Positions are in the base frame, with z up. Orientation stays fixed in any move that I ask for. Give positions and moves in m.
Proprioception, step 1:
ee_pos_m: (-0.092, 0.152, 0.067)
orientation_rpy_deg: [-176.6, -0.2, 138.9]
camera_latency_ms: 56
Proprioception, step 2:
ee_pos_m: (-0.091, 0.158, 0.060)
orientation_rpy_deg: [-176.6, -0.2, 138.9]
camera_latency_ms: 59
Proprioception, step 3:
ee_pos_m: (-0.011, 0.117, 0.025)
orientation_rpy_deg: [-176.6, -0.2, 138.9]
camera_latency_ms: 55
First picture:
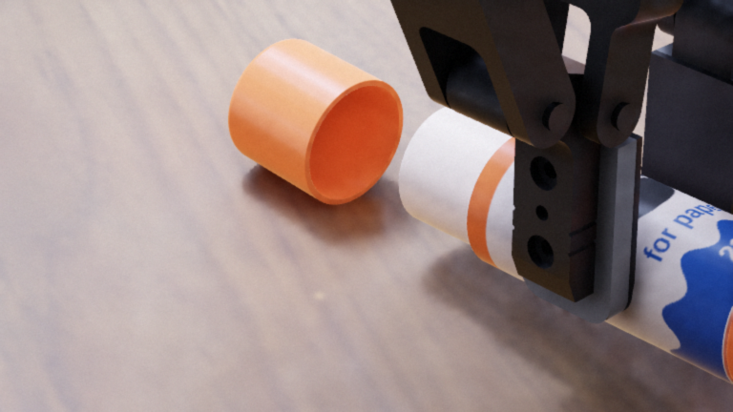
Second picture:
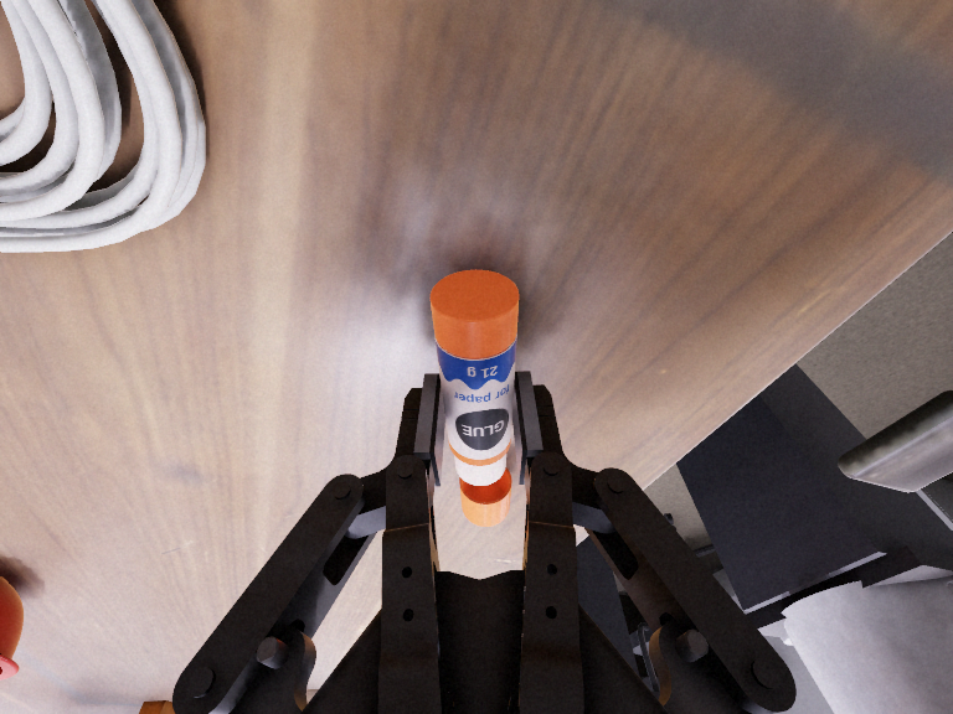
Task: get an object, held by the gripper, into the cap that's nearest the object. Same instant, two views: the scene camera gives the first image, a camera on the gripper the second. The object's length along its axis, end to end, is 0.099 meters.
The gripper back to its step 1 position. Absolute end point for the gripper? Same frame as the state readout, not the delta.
(-0.092, 0.152, 0.067)
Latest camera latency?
55 ms
